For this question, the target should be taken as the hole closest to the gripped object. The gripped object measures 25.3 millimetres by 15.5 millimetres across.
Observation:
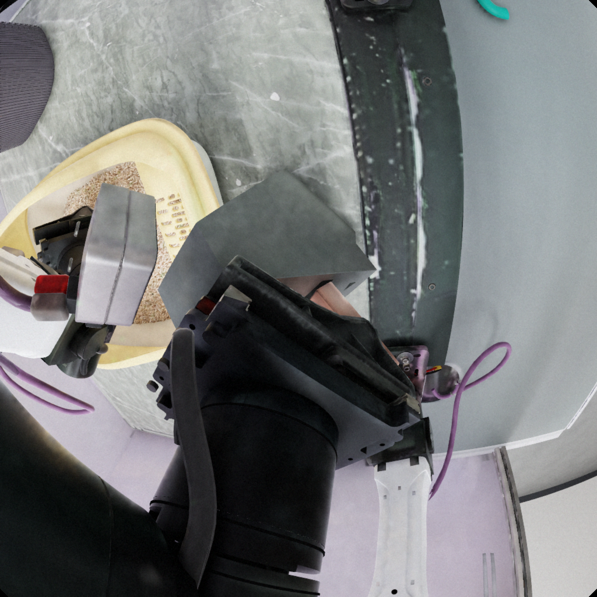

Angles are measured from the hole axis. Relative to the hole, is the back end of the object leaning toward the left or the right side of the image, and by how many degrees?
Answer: Toward the right side, 5 degrees
